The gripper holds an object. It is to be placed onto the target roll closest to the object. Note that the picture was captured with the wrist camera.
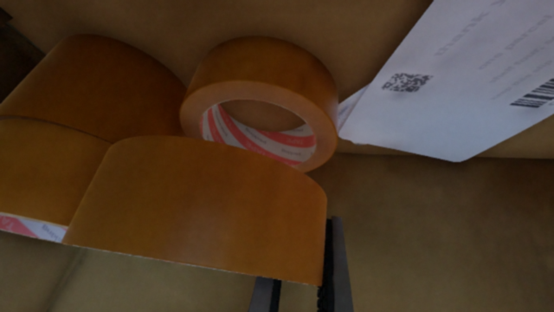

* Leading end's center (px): (222, 189)
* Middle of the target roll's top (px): (257, 140)
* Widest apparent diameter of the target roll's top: 162 px
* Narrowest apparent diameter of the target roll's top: 92 px
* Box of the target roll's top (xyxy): [178, 80, 337, 176]
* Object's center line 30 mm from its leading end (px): (206, 253)
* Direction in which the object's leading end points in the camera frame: [0.15, -0.88, 0.44]
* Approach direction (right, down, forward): [0.13, -0.85, 0.51]
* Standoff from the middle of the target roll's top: 44 mm
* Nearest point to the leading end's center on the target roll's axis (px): (244, 205)
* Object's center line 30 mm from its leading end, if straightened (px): (206, 253)
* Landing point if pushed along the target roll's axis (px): (240, 121)

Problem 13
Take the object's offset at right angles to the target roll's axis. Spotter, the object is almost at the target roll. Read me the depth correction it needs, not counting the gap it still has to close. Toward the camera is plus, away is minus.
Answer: -16 mm

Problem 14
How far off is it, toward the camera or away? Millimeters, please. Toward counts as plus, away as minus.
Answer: +16 mm

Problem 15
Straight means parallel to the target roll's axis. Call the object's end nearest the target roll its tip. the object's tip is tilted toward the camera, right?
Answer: yes

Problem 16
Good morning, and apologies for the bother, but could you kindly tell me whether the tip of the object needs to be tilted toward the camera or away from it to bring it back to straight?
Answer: Away
